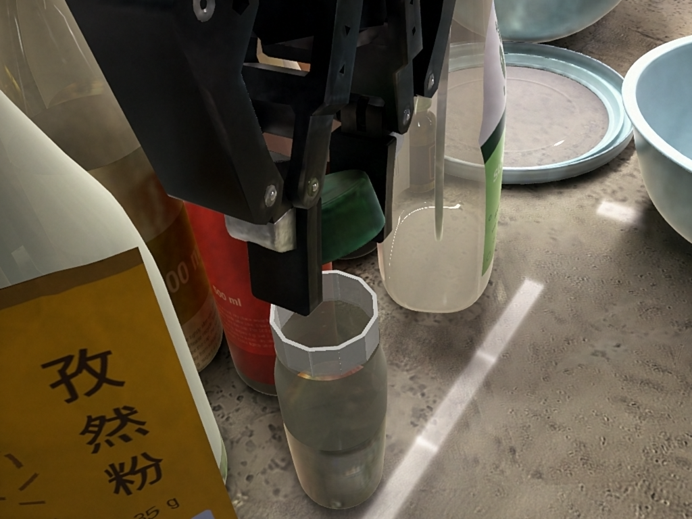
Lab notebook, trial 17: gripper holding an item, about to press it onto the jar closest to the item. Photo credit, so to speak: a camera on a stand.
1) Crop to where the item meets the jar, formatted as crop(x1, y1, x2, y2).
crop(180, 150, 480, 450)
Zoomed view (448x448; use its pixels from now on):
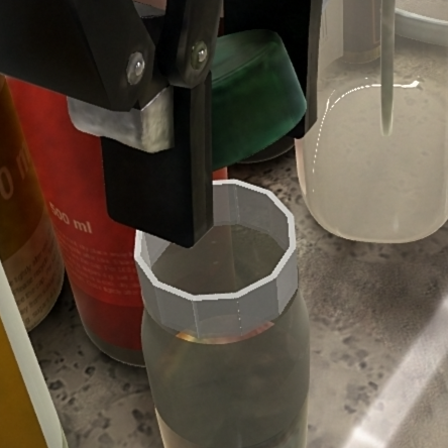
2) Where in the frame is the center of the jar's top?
(214, 236)
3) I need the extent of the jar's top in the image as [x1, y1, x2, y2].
[134, 179, 296, 300]
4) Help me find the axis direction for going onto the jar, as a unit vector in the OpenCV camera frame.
[0.07, 0.72, 0.69]
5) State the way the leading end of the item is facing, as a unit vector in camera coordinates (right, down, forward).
[0.36, 0.87, 0.35]
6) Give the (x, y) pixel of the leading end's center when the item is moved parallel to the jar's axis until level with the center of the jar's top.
(225, 200)
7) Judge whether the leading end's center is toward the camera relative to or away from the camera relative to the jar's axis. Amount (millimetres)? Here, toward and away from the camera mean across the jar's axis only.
10.6 mm away
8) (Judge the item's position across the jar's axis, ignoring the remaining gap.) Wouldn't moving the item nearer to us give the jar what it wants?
Yes
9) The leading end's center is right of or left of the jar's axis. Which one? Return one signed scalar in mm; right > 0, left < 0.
+3.5
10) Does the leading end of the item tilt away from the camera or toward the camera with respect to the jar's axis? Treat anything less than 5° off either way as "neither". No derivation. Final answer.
toward
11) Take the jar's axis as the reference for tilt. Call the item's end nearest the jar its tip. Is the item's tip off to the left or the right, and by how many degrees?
The right, 15°
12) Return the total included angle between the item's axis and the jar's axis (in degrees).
27
